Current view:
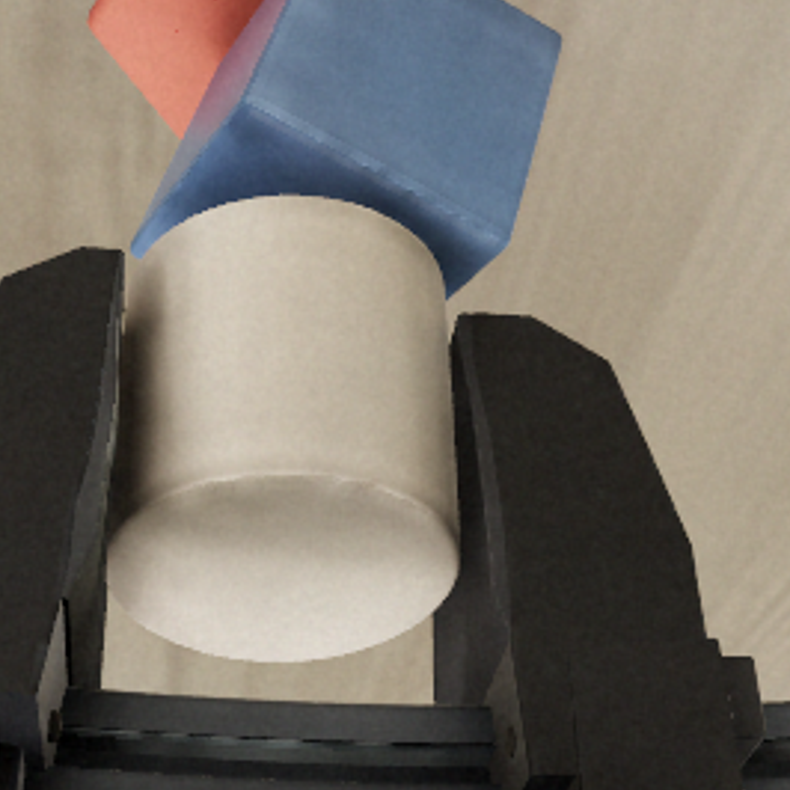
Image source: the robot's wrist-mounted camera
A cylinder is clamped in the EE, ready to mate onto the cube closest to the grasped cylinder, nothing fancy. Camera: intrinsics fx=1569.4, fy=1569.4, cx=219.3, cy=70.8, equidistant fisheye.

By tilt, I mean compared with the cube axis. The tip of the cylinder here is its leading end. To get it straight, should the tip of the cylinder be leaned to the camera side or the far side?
Lean it 8° to the camera side.
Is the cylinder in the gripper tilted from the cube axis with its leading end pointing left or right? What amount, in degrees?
left, 16 deg
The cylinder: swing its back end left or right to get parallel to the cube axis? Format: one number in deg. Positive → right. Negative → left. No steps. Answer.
-16
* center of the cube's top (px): (305, 253)
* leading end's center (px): (286, 306)
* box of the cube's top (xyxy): [122, 92, 512, 385]
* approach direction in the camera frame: [0.33, -0.67, 0.66]
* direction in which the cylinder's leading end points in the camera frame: [0.03, -0.65, 0.76]
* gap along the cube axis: 7 mm
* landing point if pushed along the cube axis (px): (307, 252)
